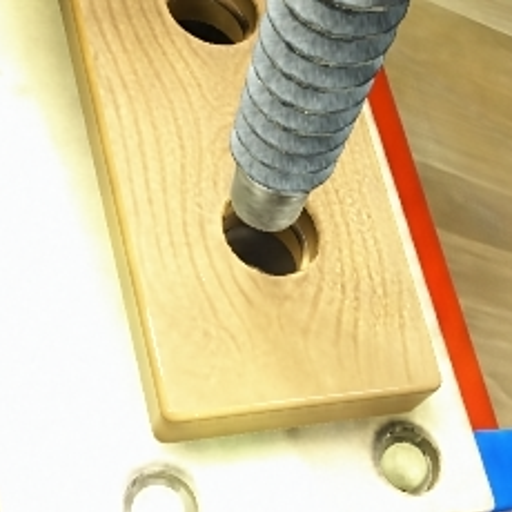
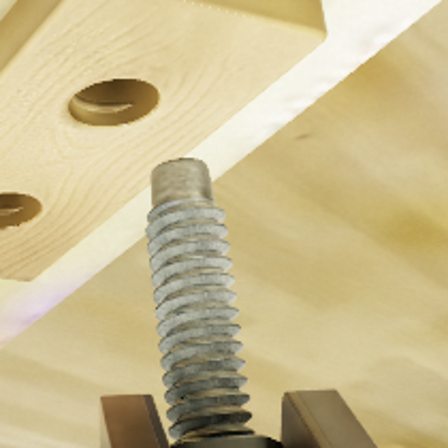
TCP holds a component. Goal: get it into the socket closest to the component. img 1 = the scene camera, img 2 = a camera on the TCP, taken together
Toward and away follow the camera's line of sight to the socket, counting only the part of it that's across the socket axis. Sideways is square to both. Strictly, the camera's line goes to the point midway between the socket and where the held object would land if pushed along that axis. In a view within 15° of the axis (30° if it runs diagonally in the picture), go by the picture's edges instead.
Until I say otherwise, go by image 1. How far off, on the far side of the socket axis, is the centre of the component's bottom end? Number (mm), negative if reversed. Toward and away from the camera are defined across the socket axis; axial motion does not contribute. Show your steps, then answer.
Image 1: leading end at (264, 203), socket at (271, 229)
Image 2: leading end at (178, 168), socket at (114, 104)
Let g be the gap along the axis, d the offset away from image 1's camera, and s the offset to the right in image 1
s ≈ -2.1 mm
In image 1 it looks 2.1 mm out along the axis: 0.64 g + 0.77 d + 0.01 s = 2.1
In image 2 it looks 8.0 mm across the axis (right is positive): -0.94 d - 0.34 s = 8.0
Solving: g = 12.6 mm, d = -7.8 mm
Answer: -7.8

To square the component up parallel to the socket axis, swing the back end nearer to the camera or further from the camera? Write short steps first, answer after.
If it were straight, the component would be seen about 41° from end-on
It's seen about 44° from end-on
Its back end leans 44 - 41 = 3° further from the camera, so its leading end points nearer to the camera
Answer: Nearer

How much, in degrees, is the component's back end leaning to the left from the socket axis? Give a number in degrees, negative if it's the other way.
+3

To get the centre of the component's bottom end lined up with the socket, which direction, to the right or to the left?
Right
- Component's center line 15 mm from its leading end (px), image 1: (303, 92)
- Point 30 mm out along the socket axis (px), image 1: (363, 33)
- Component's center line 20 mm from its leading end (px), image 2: (194, 299)
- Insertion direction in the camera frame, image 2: [-0.06, -0.93, 0.36]
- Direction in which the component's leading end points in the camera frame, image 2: [-0.05, -0.95, 0.31]
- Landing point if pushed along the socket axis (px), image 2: (167, 94)
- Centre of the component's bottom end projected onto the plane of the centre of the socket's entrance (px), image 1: (236, 266)
